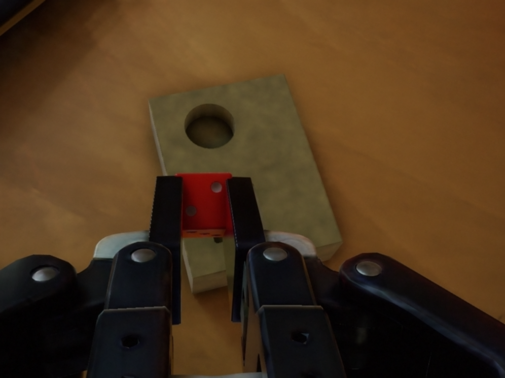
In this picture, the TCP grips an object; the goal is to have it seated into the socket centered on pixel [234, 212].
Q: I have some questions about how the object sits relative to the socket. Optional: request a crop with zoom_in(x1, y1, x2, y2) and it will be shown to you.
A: zoom_in(90, 120, 310, 340)
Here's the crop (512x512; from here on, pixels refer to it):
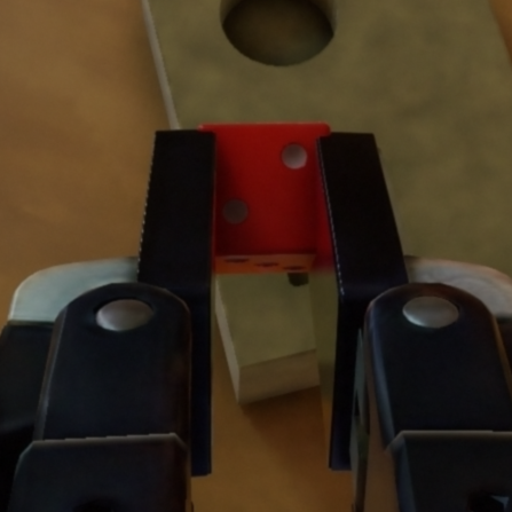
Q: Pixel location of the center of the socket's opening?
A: (336, 214)
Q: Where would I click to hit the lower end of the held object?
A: (263, 212)
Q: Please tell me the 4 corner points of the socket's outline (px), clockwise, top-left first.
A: (259, 171), (379, 144), (414, 258), (290, 287)
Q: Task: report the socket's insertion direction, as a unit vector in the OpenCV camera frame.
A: [-0.10, 0.39, 0.92]
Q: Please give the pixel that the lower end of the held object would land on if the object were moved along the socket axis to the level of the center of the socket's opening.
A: (258, 288)
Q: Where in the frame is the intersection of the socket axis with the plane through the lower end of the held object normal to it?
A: (354, 128)
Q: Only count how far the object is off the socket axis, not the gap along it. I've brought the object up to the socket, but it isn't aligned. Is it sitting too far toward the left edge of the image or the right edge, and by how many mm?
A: The left edge, 10 mm
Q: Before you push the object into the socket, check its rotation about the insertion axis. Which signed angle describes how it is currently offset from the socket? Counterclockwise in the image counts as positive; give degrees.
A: -12.6°
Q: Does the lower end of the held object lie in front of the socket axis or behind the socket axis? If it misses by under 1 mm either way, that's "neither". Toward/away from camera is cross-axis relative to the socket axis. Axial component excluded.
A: In front
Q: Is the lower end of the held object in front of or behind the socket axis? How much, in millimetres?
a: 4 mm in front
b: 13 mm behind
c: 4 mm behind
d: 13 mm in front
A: d
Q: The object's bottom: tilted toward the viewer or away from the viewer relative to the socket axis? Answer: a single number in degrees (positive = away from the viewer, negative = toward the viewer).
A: 9.6
